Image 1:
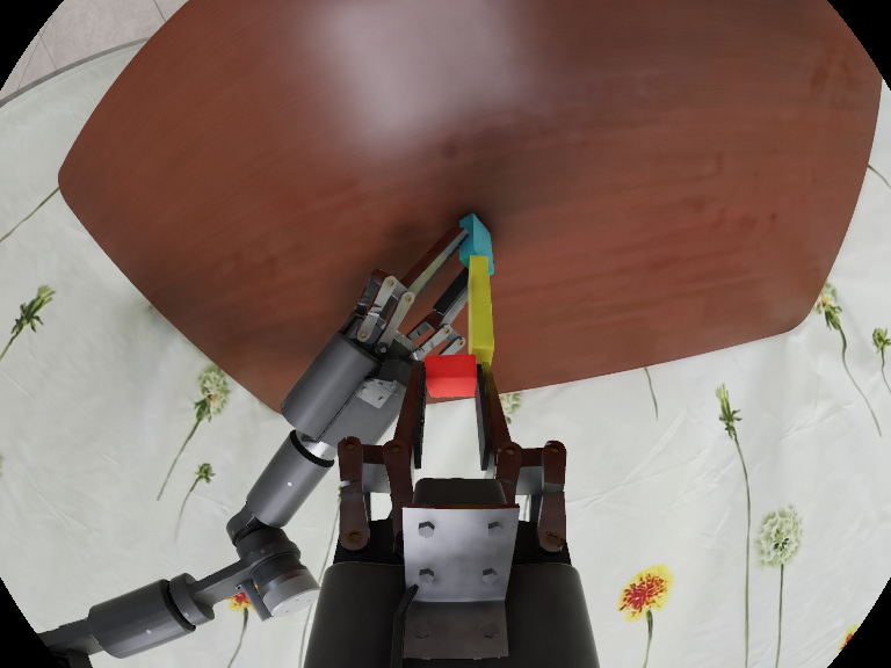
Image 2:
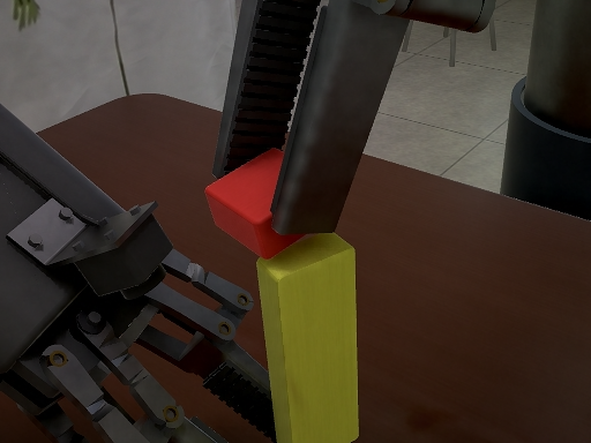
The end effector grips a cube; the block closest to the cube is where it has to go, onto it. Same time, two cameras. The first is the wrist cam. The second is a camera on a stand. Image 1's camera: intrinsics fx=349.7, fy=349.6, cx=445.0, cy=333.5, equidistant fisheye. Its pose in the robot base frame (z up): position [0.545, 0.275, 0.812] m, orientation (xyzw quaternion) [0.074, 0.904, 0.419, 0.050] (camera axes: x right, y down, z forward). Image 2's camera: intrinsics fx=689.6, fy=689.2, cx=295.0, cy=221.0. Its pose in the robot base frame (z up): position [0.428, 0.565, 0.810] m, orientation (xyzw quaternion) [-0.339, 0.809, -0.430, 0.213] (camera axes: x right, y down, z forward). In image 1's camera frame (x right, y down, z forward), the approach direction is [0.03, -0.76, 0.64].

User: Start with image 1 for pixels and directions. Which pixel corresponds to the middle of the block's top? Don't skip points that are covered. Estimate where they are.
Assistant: (480, 361)
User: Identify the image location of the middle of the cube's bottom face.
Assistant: (452, 365)
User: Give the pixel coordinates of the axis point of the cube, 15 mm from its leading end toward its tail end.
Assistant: (452, 388)
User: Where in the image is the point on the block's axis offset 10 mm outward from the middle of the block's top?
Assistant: (481, 375)
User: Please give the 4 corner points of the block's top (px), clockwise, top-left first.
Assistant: (471, 347), (494, 348), (489, 374), (468, 374)
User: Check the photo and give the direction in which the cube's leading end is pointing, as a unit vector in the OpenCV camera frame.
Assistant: [0.02, -0.86, 0.51]
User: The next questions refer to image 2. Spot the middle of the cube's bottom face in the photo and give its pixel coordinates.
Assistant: (275, 219)
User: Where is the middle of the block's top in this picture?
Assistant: (305, 251)
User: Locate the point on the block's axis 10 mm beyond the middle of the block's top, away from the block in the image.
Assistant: (304, 224)
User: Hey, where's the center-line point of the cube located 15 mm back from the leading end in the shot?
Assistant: (265, 182)
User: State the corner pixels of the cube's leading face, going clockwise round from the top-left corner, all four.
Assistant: (213, 225), (282, 181), (339, 214), (267, 263)
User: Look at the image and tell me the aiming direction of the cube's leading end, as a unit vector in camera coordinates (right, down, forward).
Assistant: [0.18, 0.77, 0.61]
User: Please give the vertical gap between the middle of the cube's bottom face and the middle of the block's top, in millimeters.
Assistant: 3.0 mm
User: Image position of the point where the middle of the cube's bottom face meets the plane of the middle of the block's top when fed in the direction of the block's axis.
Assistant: (275, 227)
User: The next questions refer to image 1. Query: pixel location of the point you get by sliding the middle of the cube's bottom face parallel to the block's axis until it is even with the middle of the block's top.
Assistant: (452, 361)
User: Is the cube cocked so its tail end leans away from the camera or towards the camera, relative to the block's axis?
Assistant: Away
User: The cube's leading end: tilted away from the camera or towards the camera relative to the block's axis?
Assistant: Towards
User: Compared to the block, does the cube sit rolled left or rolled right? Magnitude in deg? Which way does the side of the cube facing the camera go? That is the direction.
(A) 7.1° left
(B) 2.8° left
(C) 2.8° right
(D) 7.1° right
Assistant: A
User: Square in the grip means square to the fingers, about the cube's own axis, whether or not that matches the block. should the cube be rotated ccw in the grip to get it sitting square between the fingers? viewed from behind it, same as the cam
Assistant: no
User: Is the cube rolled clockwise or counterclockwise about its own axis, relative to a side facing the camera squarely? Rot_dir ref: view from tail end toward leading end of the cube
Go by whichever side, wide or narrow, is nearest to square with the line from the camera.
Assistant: Counterclockwise
